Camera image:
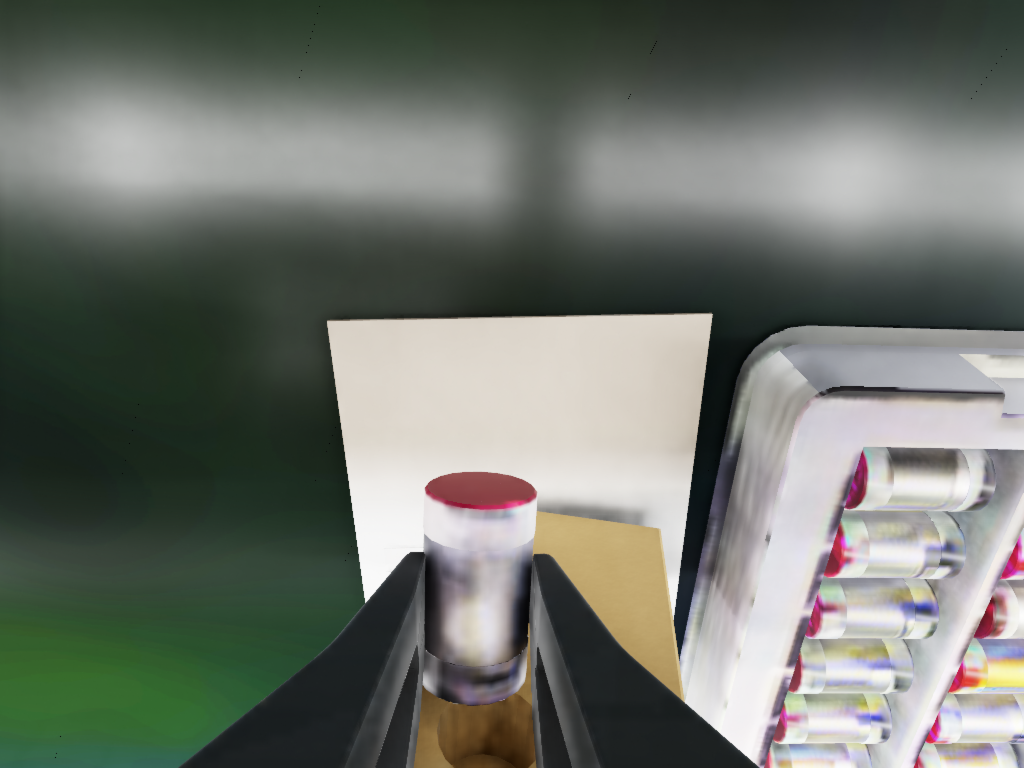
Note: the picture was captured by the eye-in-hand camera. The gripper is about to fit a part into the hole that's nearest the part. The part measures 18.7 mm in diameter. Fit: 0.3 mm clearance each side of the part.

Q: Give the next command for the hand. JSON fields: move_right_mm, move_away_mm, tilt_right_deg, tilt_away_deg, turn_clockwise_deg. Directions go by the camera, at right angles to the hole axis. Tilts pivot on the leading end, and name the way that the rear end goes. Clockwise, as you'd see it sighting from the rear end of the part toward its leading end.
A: {"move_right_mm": 4.1, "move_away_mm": 0.0, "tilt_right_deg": 2, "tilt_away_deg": -16, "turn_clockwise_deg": 0}

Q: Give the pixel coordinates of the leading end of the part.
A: [472, 673]

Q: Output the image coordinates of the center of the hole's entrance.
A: [490, 730]

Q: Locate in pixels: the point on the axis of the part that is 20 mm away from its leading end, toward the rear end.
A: [477, 565]

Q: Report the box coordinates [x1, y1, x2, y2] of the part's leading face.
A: [418, 643, 526, 708]

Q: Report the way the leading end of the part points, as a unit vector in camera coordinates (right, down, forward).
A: [-0.05, 0.99, 0.16]

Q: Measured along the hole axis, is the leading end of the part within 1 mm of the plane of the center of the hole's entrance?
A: No

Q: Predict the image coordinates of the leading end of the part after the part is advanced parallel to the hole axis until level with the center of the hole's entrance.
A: [467, 728]

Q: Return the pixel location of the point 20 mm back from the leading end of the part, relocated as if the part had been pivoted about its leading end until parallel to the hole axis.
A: [479, 584]

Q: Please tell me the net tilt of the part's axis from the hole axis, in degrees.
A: 16
